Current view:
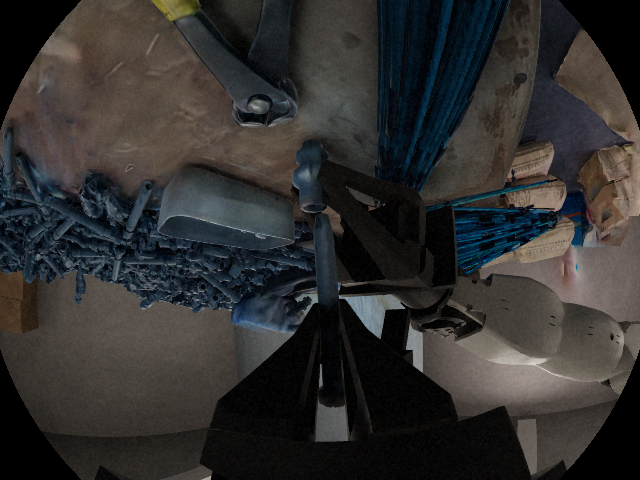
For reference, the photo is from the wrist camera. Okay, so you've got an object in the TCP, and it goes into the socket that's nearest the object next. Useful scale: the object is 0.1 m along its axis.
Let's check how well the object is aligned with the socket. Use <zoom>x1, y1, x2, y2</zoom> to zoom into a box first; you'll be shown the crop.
<zoom>250, 190, 360, 300</zoom>
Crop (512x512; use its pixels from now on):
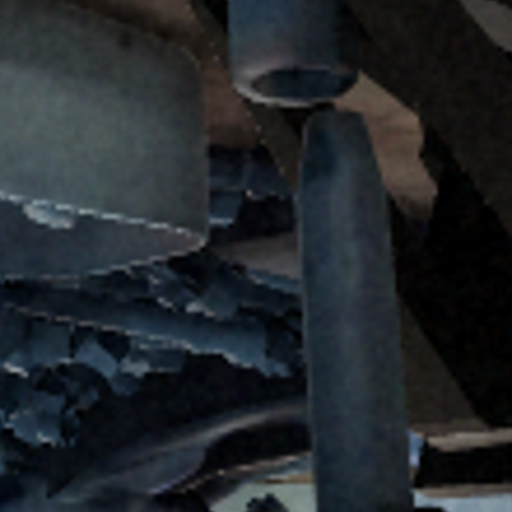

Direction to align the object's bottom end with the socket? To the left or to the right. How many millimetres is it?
left, 4.3 mm

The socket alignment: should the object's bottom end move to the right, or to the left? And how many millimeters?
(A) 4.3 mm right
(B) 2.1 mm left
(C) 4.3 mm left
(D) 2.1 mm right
C

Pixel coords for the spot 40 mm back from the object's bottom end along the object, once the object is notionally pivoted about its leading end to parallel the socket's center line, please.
(351,470)

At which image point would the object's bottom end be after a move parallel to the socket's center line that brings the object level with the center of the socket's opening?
(332,79)

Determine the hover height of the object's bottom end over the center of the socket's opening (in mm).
5.0 mm

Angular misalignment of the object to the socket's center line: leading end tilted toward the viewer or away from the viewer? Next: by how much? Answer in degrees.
away, 1°

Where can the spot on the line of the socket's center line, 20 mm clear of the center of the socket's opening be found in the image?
(302,249)

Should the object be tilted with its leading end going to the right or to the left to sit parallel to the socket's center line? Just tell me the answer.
right

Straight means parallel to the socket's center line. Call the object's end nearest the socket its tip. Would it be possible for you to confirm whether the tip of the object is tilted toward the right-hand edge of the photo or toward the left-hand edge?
It is tilted toward the left-hand edge.

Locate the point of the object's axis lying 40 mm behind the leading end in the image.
(362,469)

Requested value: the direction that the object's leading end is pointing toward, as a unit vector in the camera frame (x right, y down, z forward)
[-0.07, -0.97, 0.25]

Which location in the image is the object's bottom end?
(334,119)

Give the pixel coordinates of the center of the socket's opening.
(295,84)
